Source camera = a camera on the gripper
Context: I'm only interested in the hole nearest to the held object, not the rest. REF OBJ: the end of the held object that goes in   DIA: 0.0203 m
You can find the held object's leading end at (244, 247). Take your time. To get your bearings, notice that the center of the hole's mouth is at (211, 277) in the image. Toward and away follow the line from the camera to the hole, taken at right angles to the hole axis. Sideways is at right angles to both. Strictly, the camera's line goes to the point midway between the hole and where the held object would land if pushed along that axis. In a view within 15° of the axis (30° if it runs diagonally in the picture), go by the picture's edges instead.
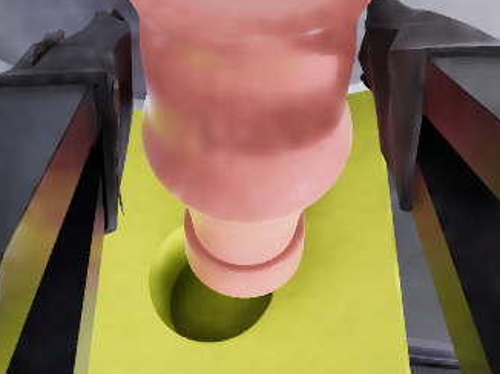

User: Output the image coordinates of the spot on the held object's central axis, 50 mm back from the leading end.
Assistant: (247, 66)
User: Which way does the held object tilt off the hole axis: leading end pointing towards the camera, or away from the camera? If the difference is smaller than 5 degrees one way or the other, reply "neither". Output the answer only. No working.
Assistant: towards
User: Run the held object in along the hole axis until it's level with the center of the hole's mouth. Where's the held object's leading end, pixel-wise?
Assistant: (249, 259)
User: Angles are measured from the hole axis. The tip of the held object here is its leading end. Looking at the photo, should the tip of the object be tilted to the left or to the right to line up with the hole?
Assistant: To the right.
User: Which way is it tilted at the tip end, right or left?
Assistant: left
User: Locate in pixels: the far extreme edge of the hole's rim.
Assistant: (181, 225)
